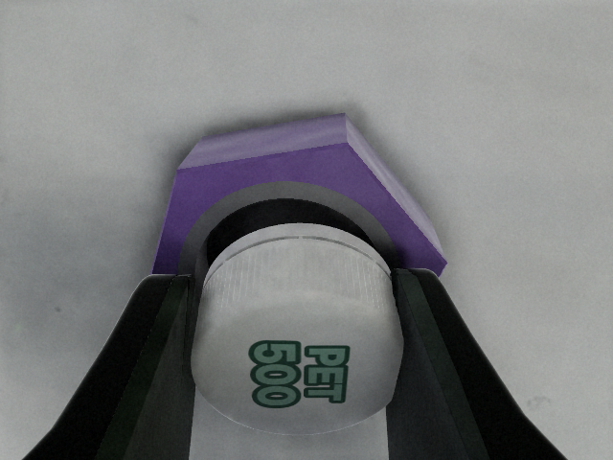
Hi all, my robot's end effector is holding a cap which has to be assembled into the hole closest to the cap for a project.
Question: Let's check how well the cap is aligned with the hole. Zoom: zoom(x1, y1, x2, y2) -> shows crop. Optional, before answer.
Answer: zoom(140, 70, 480, 410)
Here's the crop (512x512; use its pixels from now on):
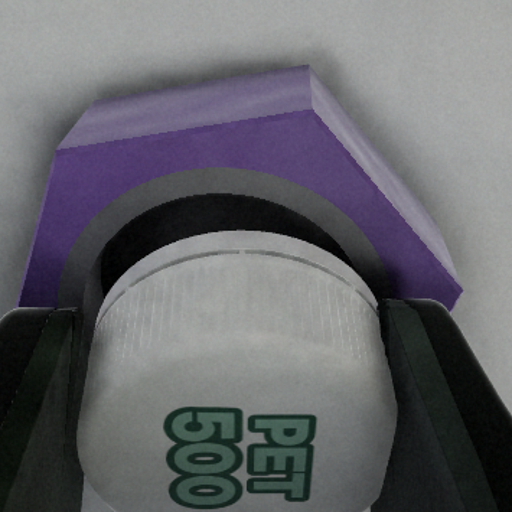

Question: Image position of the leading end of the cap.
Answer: (240, 347)

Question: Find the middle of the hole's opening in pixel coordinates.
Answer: (224, 324)

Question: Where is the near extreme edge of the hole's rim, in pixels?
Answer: (239, 194)

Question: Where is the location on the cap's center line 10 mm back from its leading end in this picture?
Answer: (241, 421)

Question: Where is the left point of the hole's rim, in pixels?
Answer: (82, 307)

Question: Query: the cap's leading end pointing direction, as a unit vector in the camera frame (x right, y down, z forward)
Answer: [-0.02, -0.59, 0.81]

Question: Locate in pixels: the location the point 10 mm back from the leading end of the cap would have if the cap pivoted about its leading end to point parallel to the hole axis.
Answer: (233, 408)

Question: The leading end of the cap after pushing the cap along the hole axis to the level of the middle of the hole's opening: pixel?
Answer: (242, 327)

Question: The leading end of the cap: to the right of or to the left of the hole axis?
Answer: Right

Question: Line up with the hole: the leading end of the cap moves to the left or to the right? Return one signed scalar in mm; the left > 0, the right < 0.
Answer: 2

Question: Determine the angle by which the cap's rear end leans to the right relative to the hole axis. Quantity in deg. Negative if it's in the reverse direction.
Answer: 5

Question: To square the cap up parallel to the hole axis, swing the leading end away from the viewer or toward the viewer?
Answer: Away

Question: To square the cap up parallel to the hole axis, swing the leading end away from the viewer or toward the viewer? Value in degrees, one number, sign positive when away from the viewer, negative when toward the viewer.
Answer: 9
